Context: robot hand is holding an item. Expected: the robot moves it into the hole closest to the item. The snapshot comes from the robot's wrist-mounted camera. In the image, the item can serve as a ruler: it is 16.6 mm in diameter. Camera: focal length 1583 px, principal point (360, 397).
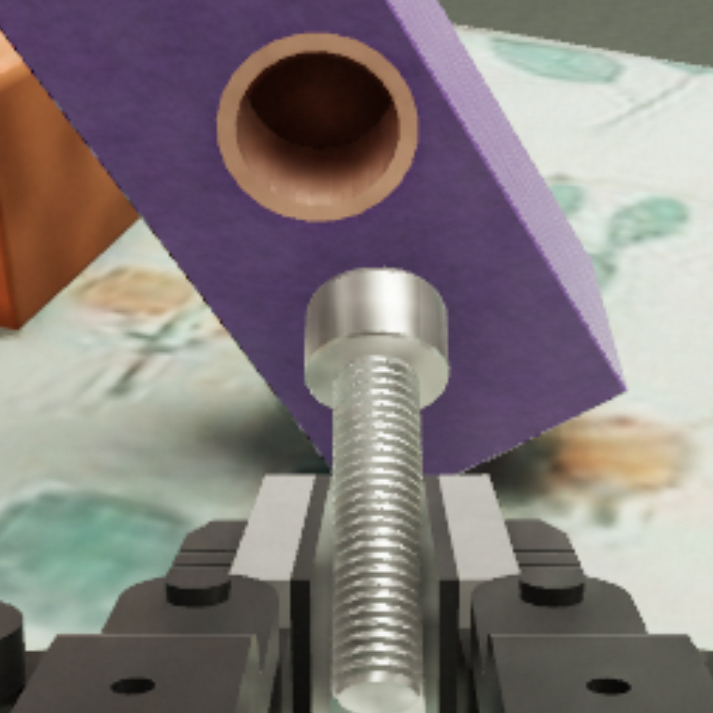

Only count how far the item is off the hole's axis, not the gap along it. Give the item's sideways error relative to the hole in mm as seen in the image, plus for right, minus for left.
+7 mm

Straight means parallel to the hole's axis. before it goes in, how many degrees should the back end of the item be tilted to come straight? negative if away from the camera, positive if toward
+21°

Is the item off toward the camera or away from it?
away

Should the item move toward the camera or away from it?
toward
